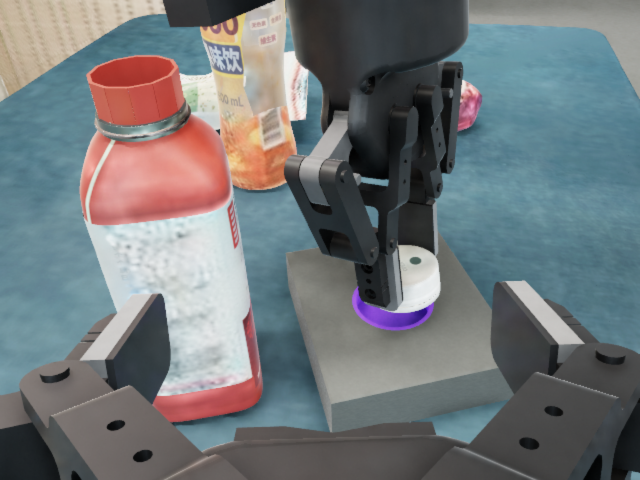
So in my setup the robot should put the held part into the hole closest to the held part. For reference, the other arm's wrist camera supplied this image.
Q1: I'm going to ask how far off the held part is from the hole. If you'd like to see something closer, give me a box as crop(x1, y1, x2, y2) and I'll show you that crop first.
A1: crop(320, 210, 480, 370)
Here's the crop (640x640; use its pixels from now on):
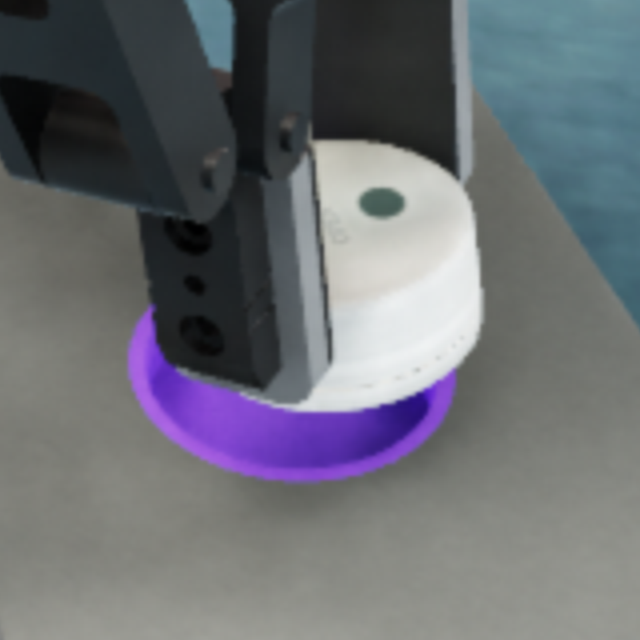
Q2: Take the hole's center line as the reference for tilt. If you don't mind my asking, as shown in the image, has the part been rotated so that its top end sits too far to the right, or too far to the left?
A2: Its top end sits 8.5° too far to the left.
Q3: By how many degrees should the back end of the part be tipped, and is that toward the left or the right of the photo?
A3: 8.5°, toward the right.
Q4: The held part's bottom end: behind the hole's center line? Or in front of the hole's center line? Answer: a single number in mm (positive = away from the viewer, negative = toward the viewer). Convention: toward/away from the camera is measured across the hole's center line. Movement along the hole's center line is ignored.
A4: -5.1
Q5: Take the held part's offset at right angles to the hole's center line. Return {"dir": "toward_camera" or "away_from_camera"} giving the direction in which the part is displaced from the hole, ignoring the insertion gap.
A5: {"dir": "toward_camera"}
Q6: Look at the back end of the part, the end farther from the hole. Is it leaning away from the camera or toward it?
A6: Away
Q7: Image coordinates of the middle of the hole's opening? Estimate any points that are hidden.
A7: [290, 362]
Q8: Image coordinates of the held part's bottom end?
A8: [335, 320]
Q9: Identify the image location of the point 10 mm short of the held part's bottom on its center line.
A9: [328, 262]
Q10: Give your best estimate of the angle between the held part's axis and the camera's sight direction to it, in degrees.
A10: 52.5 degrees
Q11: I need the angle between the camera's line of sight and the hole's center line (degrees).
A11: 46.6 degrees
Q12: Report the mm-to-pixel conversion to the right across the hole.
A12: 6.9
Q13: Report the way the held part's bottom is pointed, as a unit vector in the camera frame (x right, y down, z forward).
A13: [0.16, 0.84, 0.52]
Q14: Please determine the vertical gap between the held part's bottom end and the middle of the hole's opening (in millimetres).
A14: 13.7 mm
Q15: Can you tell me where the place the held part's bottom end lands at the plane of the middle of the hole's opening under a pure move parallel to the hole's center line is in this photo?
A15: [329, 390]
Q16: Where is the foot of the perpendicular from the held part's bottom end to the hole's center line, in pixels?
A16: [295, 292]
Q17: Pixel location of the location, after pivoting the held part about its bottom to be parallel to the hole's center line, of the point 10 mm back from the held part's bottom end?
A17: [339, 266]
